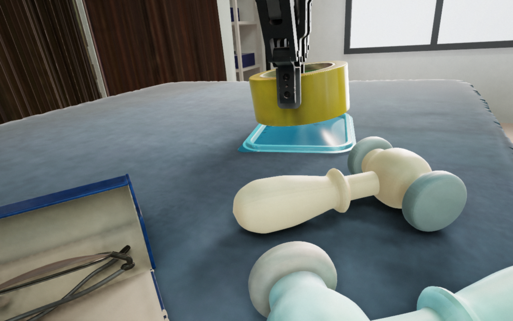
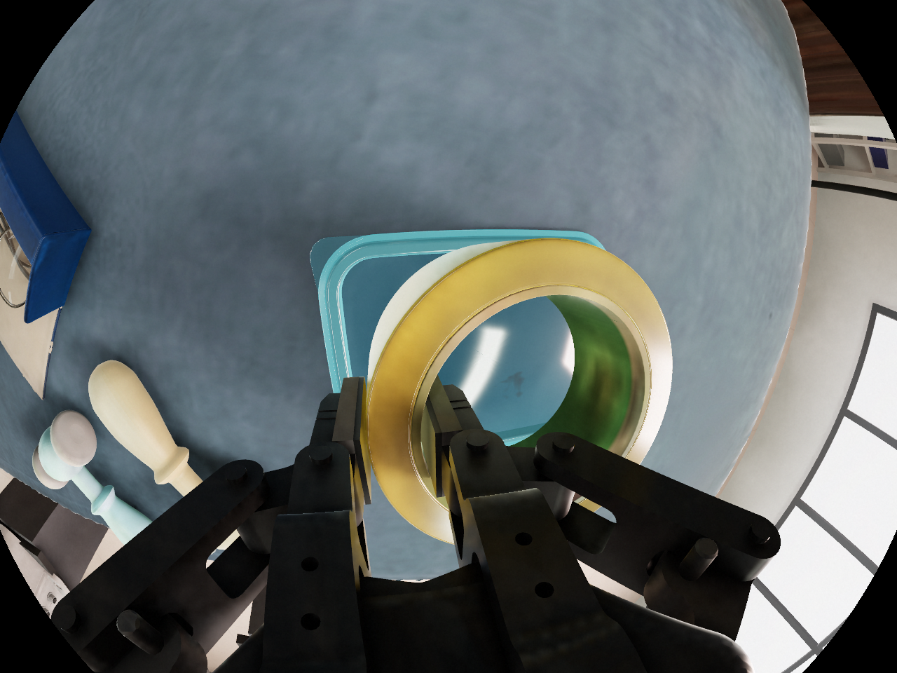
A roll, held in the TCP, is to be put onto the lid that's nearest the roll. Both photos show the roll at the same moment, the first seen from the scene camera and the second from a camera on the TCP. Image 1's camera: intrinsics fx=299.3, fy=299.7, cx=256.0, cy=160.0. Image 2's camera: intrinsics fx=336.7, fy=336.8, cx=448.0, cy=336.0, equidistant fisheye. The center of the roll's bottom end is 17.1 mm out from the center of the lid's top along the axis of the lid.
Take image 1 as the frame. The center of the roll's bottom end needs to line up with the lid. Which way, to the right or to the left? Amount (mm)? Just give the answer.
Right, 1 mm
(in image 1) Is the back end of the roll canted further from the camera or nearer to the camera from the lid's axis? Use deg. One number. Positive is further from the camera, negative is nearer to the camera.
0
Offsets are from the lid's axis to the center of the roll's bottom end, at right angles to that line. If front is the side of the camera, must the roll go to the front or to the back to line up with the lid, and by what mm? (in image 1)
To the back, 1 mm.
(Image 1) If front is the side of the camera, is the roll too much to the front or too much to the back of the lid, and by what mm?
Too much to the front, 1 mm.
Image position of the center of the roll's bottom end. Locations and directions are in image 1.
(301, 112)
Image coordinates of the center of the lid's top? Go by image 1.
(302, 126)
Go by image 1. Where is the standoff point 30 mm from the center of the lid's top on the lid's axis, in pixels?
(301, 100)
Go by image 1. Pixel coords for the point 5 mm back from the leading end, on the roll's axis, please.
(300, 107)
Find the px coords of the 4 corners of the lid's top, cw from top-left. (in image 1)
(268, 112), (349, 110), (354, 147), (240, 146)
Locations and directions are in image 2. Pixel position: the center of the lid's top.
(486, 358)
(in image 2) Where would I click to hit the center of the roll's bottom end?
(496, 372)
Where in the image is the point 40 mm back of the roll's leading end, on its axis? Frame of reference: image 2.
(538, 413)
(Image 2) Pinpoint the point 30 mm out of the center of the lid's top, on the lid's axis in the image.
(510, 386)
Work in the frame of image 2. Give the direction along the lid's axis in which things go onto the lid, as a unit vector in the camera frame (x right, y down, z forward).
[-0.22, -0.32, 0.92]
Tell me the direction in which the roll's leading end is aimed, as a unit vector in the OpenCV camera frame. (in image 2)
[-0.20, -0.23, 0.95]
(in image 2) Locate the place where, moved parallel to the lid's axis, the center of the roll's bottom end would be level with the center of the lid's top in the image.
(484, 357)
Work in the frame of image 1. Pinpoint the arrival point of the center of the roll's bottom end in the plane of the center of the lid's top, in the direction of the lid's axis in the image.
(301, 126)
